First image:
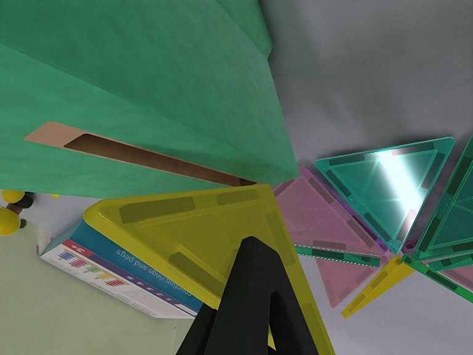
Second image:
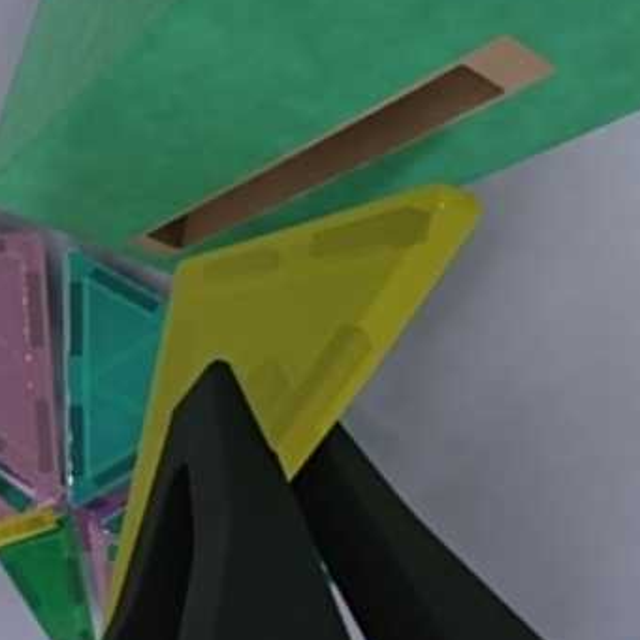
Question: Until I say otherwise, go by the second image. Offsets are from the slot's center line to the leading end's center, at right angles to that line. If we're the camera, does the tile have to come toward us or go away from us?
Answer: toward us

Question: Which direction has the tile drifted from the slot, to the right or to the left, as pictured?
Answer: It has drifted to the right.

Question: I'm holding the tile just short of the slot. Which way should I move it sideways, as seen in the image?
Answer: Left.

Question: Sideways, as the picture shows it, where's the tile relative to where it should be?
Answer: Too far right

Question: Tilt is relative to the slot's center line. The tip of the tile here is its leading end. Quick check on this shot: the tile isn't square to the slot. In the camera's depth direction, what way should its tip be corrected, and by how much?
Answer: Away from the camera, 9°
